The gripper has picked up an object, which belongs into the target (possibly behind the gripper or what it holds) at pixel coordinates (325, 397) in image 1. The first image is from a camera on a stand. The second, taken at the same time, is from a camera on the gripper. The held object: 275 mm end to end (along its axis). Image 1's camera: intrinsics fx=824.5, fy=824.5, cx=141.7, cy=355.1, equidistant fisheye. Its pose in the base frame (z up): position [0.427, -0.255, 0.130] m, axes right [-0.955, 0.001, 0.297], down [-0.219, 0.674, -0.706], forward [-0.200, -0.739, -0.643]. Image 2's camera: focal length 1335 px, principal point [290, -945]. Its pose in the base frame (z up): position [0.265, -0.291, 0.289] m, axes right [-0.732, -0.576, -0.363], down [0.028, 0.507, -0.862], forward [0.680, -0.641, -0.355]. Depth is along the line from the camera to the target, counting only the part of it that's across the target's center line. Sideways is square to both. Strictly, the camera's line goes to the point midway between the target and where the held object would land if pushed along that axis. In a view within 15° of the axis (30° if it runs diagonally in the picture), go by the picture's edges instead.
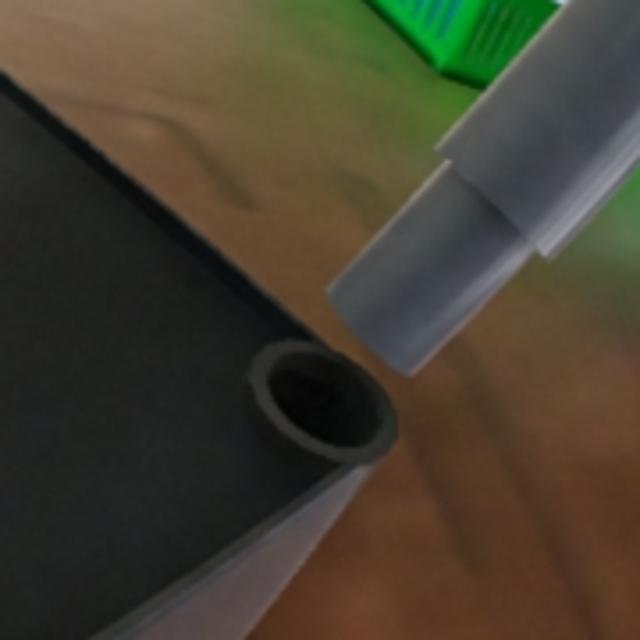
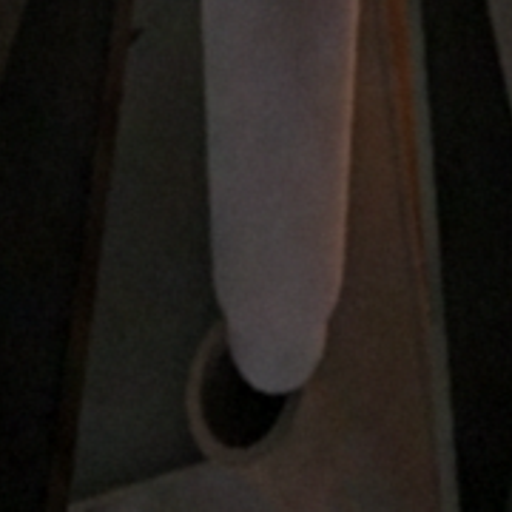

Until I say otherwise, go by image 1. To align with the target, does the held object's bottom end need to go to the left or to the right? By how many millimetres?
0.2 mm left
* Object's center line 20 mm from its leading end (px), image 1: [506, 189]
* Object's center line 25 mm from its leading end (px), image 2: [277, 236]
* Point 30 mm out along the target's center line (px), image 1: [478, 145]
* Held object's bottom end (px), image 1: [370, 330]
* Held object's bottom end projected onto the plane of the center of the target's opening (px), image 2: [291, 349]
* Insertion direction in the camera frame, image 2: [0.36, 0.86, 0.36]
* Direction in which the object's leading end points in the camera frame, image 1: [-0.61, 0.68, 0.41]
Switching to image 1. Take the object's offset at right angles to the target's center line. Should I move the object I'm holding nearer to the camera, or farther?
I should move it nearer.
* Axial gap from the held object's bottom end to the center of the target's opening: 5.3 mm
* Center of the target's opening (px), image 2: [245, 381]
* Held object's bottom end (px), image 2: [276, 328]
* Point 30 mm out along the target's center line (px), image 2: [153, 256]
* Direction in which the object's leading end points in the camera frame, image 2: [-0.01, 0.89, 0.47]
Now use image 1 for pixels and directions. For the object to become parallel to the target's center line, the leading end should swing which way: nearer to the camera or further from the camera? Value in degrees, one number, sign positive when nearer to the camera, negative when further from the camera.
-19
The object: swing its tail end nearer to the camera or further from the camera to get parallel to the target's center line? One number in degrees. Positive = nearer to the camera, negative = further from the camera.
19
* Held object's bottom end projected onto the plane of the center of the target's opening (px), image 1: [347, 366]
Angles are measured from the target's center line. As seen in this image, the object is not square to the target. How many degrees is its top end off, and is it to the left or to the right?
12 degrees, to the right
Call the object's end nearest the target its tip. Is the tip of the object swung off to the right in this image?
No.
